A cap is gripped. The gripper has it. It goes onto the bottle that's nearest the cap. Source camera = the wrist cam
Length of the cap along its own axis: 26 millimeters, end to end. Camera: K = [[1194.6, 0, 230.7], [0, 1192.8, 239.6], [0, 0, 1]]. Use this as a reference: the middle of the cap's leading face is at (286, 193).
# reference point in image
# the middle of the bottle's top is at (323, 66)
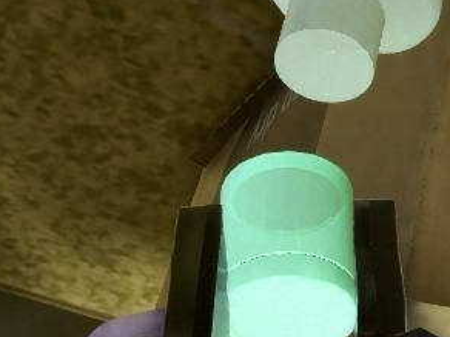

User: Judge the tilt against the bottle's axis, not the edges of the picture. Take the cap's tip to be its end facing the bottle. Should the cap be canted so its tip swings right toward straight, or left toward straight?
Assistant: Right

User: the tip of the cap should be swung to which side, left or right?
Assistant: right

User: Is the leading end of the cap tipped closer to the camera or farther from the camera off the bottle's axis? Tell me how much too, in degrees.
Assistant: 2° farther

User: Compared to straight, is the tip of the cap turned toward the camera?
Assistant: No

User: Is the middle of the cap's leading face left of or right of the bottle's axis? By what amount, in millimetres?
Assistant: 0.8 mm left

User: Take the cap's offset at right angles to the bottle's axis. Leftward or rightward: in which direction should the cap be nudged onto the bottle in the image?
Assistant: Rightward

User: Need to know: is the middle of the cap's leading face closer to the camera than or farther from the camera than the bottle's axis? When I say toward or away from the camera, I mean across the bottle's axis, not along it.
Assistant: Farther

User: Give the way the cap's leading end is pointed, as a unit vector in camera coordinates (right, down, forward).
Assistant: [0.02, -0.80, 0.60]

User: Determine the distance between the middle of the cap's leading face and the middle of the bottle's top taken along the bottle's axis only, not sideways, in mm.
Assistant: 20.7

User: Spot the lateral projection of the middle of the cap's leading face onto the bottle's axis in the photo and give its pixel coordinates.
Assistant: (301, 154)

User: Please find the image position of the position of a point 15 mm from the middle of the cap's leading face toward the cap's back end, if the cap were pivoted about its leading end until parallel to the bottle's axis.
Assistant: (268, 263)

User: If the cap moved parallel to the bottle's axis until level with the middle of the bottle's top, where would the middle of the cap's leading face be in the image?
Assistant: (308, 107)
